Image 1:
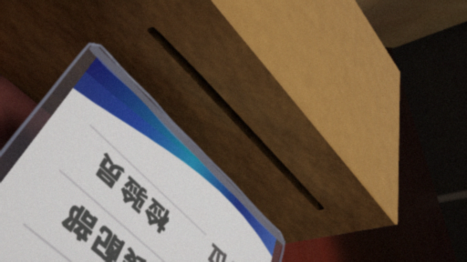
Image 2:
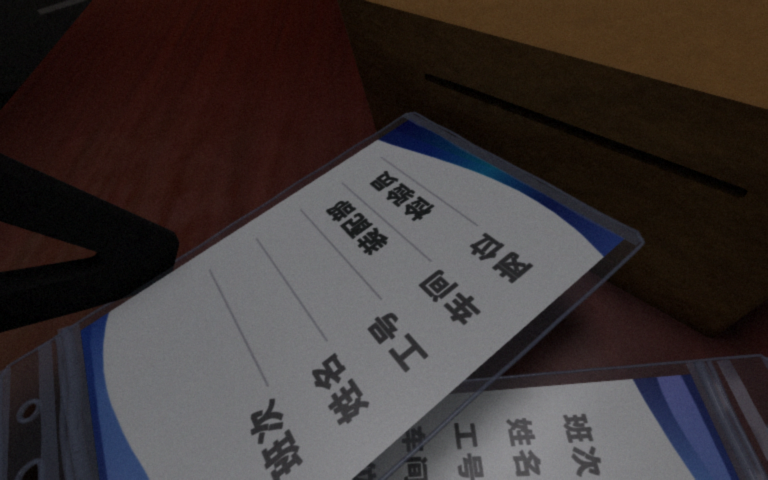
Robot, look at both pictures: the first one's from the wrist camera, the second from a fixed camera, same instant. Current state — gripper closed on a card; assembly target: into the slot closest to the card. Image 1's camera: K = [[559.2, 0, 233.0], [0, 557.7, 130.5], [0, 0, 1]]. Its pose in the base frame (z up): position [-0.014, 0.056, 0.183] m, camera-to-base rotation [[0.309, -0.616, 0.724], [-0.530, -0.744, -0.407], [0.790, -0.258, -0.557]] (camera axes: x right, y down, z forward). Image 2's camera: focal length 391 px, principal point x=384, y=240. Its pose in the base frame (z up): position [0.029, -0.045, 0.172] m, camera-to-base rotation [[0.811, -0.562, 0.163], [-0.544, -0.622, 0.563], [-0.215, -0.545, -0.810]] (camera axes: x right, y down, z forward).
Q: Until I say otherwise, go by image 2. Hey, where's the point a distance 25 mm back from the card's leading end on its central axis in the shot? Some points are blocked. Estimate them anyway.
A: x=421, y=218
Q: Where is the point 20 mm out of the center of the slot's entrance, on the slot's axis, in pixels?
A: x=492, y=180
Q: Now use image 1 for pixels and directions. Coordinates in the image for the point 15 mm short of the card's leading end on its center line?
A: x=180, y=193
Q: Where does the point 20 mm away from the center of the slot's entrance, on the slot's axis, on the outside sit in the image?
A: x=231, y=199
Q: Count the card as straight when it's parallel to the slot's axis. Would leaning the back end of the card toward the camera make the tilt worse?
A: Yes
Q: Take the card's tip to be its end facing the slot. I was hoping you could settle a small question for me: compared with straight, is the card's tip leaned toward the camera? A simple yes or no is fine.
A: No
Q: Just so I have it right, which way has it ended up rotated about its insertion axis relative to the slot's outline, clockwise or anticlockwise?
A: Anticlockwise
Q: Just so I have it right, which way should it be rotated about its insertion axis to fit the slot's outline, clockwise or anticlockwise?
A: Clockwise
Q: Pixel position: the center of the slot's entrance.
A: x=248, y=131
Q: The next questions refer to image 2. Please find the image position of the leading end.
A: x=502, y=159
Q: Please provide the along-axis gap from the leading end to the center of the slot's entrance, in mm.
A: 7.3 mm
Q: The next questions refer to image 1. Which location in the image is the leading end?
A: x=199, y=147
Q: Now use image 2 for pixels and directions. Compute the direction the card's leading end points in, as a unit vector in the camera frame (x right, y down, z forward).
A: [0.79, -0.57, 0.24]
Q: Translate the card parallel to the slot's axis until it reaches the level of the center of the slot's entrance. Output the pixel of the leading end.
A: x=521, y=140
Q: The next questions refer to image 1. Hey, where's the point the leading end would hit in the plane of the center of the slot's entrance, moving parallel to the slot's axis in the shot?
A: x=206, y=124
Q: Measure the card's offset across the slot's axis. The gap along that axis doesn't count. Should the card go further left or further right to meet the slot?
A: right
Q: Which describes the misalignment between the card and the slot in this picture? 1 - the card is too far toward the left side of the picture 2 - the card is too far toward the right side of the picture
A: 1
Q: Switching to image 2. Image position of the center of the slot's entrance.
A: x=549, y=121
